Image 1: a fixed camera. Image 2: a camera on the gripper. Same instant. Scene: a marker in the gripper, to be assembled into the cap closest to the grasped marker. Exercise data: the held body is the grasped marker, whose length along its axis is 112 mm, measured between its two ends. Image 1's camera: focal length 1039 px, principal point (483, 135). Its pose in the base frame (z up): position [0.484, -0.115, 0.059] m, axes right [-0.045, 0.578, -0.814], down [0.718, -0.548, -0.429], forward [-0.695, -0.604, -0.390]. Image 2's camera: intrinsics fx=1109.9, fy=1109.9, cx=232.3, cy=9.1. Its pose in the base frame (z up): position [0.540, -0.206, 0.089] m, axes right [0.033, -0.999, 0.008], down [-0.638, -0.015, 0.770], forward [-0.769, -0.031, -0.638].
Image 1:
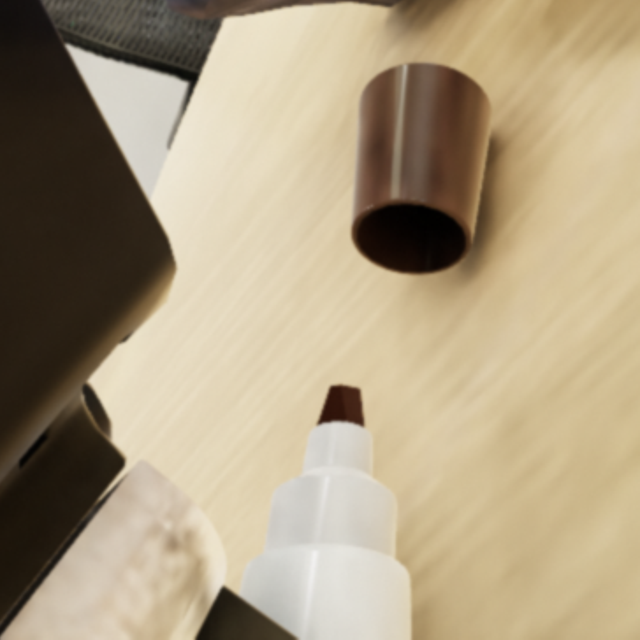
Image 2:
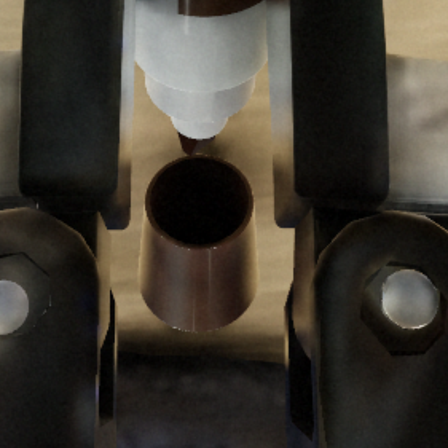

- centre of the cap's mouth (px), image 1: (411, 239)
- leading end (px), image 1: (348, 381)
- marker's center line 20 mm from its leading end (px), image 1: (330, 569)
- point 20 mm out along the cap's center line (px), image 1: (396, 378)
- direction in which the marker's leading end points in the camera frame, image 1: [0.00, -0.74, 0.67]
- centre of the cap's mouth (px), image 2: (199, 199)
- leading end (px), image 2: (201, 147)
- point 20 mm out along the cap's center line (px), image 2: (200, 119)
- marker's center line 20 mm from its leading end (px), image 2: (203, 38)
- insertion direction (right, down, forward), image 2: [-0.03, 0.64, 0.77]
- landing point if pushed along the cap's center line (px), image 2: (200, 236)
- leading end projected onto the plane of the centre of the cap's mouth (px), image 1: (372, 222)
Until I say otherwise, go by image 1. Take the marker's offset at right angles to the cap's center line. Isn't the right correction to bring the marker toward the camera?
No
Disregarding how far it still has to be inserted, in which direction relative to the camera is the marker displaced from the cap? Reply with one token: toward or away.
toward
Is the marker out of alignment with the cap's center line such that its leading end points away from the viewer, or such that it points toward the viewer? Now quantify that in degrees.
toward, 1.9 degrees
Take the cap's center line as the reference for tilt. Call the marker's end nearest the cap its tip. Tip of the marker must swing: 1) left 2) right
2
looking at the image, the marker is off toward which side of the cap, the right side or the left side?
the left side
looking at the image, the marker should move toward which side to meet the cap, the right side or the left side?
the right side
